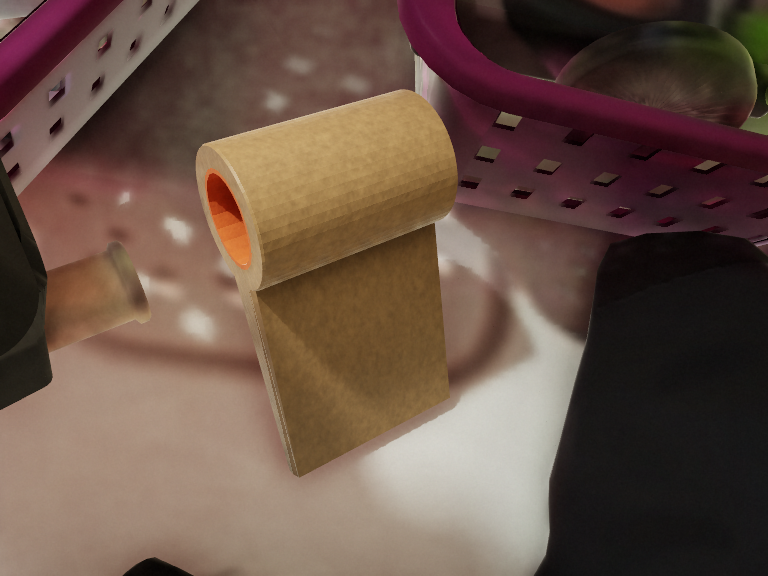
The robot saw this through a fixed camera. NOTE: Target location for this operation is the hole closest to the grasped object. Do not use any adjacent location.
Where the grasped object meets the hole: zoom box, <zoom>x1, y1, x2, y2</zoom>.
<zoom>0, 30, 390, 420</zoom>
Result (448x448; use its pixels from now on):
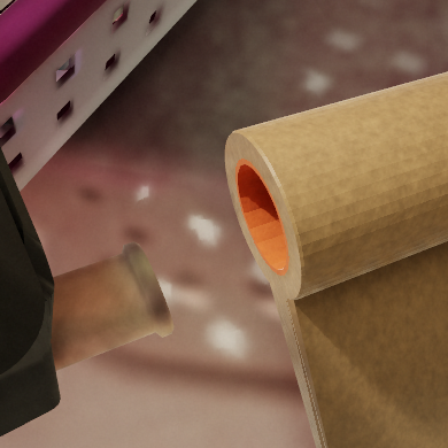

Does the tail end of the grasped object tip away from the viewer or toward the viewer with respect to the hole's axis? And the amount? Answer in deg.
away, 3°

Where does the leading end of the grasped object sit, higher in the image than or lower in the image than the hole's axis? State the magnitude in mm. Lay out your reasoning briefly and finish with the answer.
Leading end at (155, 286), hole at (261, 218)
Gap along the axis ≈ 23.4 mm
Pushed straight in, it lands at (272, 245)
Its miss has a component of 29.7 px toward the bottom of the picture
Scale that way ≈ 5.13 px/mm
Offset = 29.7 / 5.13 = 5.8 mm
Answer: lower, 5.8 mm

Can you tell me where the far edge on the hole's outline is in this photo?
(247, 223)

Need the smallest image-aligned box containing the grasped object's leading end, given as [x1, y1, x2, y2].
[136, 240, 175, 331]

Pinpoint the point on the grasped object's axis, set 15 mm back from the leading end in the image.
(72, 317)

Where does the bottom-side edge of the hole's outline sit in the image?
(280, 270)

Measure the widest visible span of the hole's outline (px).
111 px

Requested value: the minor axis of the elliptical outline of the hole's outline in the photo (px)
31 px

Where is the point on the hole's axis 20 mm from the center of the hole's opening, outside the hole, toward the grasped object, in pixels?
(161, 251)

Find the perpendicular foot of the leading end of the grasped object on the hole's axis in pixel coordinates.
(143, 257)

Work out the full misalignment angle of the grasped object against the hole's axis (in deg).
4°
